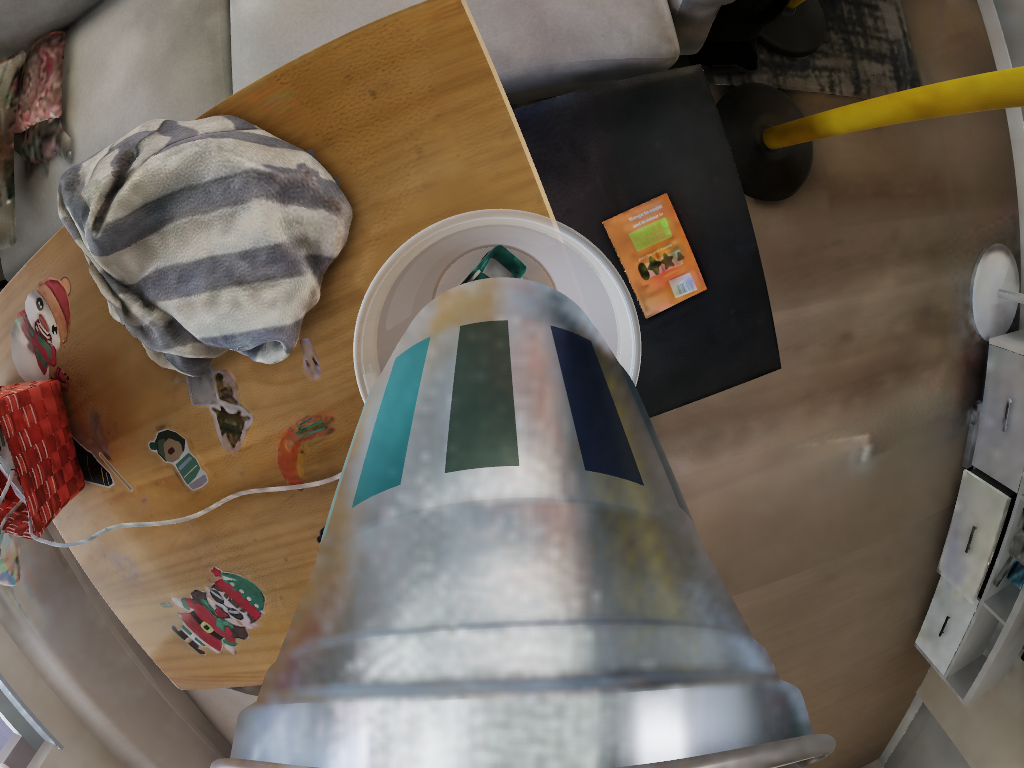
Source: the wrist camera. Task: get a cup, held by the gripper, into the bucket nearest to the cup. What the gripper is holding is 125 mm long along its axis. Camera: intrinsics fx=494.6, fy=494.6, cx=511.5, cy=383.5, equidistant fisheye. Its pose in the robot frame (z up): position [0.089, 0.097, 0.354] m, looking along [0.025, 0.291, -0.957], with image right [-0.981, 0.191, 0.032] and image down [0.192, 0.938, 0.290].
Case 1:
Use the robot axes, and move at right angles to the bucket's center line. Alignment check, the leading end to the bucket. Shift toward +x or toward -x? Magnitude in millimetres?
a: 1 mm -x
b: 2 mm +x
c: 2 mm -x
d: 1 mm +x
b

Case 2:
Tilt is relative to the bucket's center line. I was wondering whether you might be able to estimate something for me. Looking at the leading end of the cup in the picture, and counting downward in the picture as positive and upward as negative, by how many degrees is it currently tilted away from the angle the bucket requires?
-20°

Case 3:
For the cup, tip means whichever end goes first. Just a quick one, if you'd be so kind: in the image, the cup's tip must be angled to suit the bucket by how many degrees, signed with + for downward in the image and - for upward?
+20°

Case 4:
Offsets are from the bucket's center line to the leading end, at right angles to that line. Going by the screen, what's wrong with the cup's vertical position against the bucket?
It's high

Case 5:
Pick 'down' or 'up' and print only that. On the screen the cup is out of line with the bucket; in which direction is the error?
up

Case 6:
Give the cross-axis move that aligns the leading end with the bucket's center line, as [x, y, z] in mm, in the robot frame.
[1.8, 6.0, 0.0]

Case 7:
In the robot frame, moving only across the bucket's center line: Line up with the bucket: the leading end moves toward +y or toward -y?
+y

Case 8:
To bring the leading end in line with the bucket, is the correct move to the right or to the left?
Left

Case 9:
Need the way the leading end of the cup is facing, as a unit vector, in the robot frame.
[-0.04, -0.35, -0.94]

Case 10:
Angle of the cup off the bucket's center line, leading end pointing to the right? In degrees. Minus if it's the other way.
-1

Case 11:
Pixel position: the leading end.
[499, 368]

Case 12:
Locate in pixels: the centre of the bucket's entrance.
[497, 359]

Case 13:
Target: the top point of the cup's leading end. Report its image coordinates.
[500, 275]

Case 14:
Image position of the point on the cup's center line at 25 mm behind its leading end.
[502, 420]

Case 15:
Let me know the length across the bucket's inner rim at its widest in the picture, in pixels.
275

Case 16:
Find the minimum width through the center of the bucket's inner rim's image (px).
264

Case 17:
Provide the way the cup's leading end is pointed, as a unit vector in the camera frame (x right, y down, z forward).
[-0.06, -0.60, 0.80]

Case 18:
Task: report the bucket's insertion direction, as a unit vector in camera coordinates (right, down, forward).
[-0.03, -0.29, 0.96]

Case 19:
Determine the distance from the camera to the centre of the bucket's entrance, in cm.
19.3 cm

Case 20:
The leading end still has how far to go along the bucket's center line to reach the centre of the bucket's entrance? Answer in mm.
Hard to tell from nearly end-on: probably 27 to 47 mm. A side view would help.

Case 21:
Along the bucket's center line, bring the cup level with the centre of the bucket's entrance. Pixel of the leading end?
[498, 343]

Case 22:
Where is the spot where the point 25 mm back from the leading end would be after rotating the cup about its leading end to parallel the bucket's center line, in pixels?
[500, 392]
